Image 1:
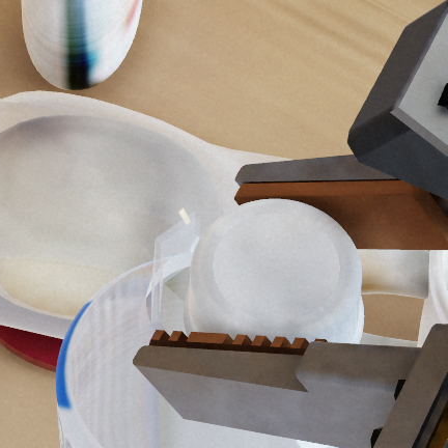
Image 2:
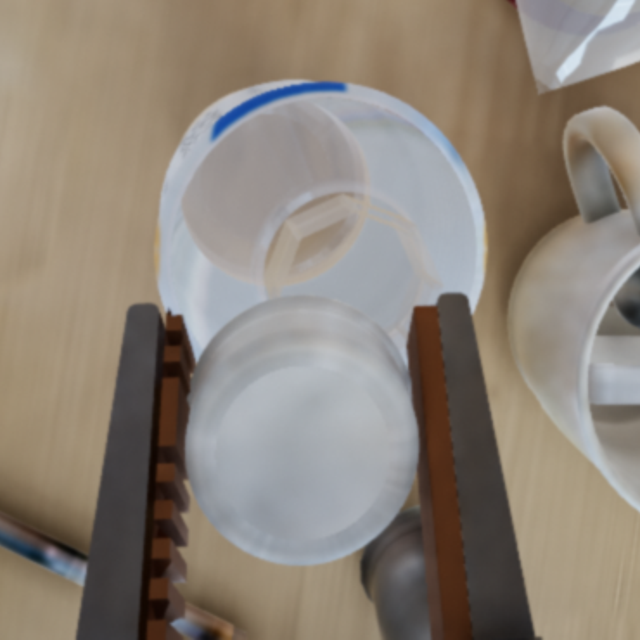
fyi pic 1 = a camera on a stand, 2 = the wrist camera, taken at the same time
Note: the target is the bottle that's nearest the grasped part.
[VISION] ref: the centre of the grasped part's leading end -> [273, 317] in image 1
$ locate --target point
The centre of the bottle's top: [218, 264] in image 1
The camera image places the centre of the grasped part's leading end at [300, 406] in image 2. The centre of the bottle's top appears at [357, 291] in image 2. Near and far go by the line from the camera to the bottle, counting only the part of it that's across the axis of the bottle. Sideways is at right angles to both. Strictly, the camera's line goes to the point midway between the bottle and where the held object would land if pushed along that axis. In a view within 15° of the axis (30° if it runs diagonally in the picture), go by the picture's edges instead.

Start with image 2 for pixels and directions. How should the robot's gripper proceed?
Swing the grasped part's rear end 5° to the right, pivoting on its leading end. Move the grasped part 0.0140 m to the right and 0.0090 m nearer to the camera. Then guide it straight on.
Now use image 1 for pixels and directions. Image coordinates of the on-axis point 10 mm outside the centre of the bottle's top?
[220, 230]
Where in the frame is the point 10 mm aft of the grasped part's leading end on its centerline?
[274, 287]
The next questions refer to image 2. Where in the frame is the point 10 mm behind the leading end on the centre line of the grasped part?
[302, 432]
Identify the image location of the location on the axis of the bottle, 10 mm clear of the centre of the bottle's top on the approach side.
[369, 306]
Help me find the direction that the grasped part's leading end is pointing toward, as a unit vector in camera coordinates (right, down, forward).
[-0.06, 0.00, 1.00]
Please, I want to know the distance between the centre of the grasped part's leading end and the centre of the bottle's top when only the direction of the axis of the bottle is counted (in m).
0.0042
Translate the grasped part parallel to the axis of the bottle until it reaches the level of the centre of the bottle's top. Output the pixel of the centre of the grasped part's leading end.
[297, 397]
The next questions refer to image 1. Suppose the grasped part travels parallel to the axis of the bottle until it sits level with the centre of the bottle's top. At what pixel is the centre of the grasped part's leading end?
[271, 331]
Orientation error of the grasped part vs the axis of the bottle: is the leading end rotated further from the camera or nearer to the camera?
Further
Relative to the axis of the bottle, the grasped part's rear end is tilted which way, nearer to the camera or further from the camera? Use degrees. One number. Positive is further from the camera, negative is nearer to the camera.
-5
